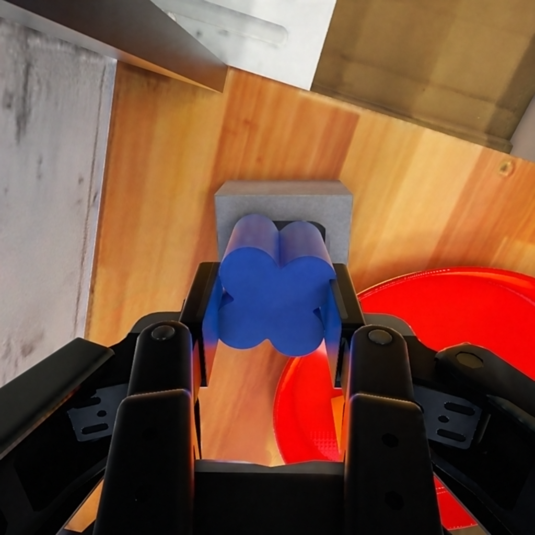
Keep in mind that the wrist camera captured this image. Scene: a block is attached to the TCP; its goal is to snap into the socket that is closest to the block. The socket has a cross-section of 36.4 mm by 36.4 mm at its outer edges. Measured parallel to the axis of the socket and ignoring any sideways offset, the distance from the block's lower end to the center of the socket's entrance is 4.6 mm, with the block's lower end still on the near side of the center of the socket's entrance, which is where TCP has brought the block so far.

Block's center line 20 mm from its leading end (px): x=273, y=280

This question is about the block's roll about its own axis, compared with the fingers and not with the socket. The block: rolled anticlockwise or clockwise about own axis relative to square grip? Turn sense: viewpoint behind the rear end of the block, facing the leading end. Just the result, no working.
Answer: Clockwise

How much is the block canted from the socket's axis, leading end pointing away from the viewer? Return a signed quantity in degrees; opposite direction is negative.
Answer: -1
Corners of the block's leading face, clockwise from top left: x=235, y=210, x=326, y=224, x=308, y=304, x=225, y=292
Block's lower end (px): x=274, y=260
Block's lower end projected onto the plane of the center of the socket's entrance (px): x=274, y=256

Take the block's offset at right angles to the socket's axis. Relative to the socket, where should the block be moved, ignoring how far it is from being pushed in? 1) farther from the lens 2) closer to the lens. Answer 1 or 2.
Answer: 1

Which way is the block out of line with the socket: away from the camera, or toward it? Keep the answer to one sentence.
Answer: It is out of line toward the camera.
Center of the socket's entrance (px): x=285, y=263
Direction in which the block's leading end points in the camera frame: [0.02, -0.38, 0.92]

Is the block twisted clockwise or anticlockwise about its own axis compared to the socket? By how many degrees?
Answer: 9 degrees clockwise

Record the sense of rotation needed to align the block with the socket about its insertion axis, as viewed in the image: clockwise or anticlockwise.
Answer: anticlockwise

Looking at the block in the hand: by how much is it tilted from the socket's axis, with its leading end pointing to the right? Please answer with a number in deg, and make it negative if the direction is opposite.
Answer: -1

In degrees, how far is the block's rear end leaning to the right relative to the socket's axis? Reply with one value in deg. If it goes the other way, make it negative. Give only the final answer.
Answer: 1
